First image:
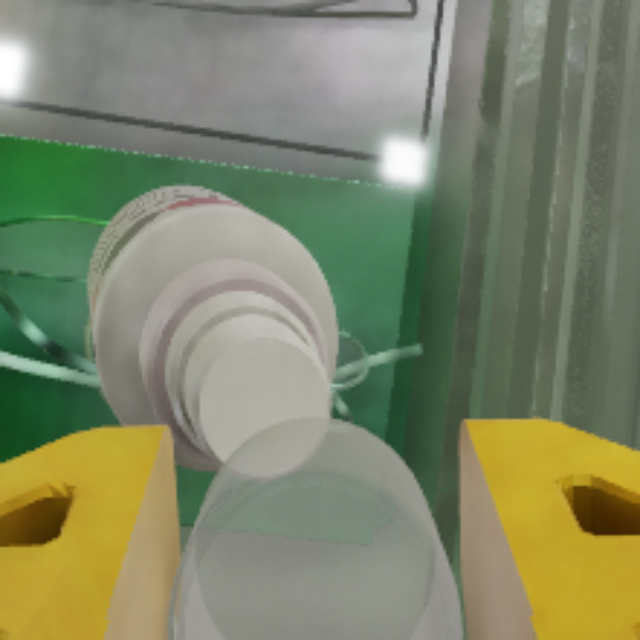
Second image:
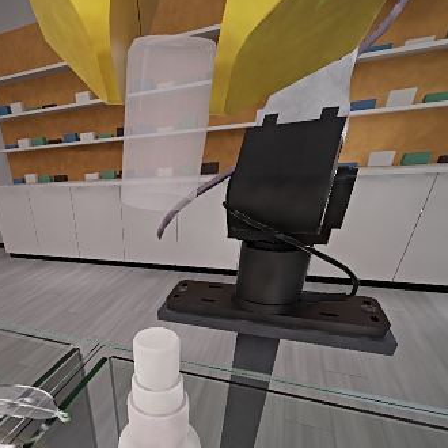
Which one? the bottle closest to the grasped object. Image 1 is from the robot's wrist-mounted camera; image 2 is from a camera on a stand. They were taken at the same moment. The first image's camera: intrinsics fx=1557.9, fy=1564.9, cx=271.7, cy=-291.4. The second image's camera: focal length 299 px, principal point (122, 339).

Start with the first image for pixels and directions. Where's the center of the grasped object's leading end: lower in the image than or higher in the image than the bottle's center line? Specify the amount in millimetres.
lower, 3.7 mm
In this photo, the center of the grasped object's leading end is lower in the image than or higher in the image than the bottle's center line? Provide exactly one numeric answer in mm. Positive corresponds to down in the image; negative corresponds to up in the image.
3.7
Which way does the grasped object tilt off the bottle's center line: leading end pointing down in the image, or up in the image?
down
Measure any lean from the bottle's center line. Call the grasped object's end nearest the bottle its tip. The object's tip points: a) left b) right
b
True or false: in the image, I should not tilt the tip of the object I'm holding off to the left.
False
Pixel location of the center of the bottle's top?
(262, 406)
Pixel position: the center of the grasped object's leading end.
(315, 548)
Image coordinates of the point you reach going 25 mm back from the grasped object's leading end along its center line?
(314, 632)
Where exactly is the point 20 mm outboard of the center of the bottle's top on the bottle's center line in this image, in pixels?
(289, 450)
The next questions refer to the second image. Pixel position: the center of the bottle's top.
(156, 337)
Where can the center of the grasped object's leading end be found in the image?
(157, 200)
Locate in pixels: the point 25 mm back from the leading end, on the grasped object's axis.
(174, 43)
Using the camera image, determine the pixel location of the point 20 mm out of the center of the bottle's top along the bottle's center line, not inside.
(155, 265)
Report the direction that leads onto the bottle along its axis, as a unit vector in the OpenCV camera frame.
[0.07, 0.85, 0.52]
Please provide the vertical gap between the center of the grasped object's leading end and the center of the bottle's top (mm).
33.4 mm
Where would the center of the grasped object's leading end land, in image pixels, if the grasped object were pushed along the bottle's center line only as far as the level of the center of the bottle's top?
(158, 330)
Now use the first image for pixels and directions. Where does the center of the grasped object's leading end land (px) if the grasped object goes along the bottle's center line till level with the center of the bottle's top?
(264, 450)
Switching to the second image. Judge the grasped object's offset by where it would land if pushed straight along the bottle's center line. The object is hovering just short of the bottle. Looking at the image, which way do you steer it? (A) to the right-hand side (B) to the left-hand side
B
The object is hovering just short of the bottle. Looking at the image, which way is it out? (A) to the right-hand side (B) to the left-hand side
A
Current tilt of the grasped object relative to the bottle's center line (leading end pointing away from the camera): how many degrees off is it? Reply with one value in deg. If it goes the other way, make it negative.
6
